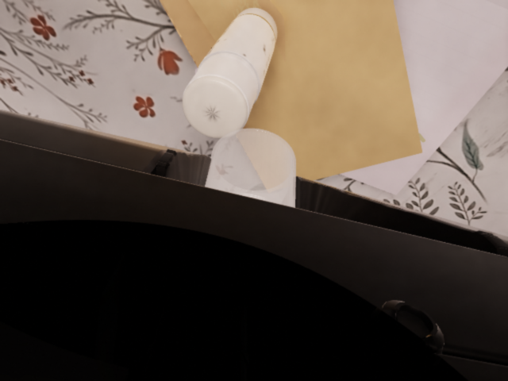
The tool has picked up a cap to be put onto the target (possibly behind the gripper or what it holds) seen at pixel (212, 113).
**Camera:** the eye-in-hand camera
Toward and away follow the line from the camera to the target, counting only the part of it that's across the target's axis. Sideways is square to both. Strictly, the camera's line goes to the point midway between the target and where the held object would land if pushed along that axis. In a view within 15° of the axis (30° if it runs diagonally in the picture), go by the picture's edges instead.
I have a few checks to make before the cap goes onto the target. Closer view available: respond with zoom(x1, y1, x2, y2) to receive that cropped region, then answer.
zoom(140, 30, 350, 240)
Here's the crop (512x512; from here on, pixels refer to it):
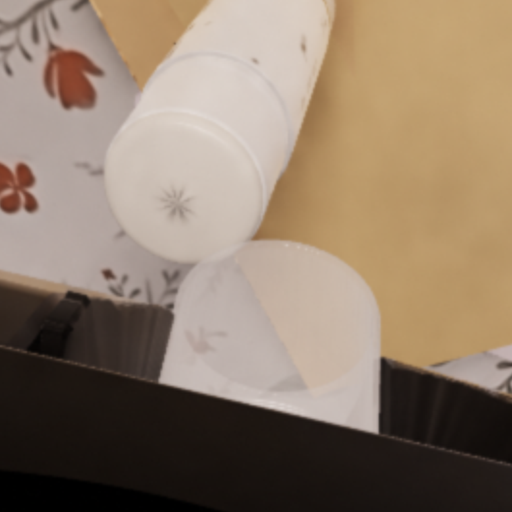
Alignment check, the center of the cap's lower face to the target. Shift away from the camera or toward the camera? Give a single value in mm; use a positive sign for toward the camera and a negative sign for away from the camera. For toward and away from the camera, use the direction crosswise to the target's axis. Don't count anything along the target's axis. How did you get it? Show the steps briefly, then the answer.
Leading end at (276, 323), target at (177, 203)
Gap along the axis ≈ 15.5 mm
Pushed straight on, it lands at (294, 258)
Its miss has a component of 6.6 px away from the camera
Scale that way ≈ 6.2 px/mm
Offset = 6.6 / 6.2 = 1.1 mm
So: 1.1
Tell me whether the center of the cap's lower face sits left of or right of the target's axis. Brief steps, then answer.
Leading end at (276, 323), target at (177, 203)
Gap along the axis ≈ 15.5 mm
Pushed straight on, it lands at (294, 258)
Its miss has a component of 128.6 px right
Scale that way ≈ 7.25 px/mm
Offset = 128.6 / 7.25 = 17.7 mm
So: right
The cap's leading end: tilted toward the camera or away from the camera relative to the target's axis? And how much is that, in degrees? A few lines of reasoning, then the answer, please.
Leading end at (276, 323)
10 mm back along its center line: (269, 380)
If it were straight, that would be at (263, 374)
The difference has a component of 4.1 px away from the camera
At about 6.48 px/mm, that's 4.1 / 6.48 = 0.6 mm
Its tail end leans asin(0.6 / 10) = 3° that way, so its leading end points toward the camera
So: 3° toward
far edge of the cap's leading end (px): (244, 388)
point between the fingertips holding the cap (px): (259, 388)
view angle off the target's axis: 32°
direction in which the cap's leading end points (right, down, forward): [0.08, -0.73, 0.68]
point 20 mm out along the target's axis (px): (135, 284)
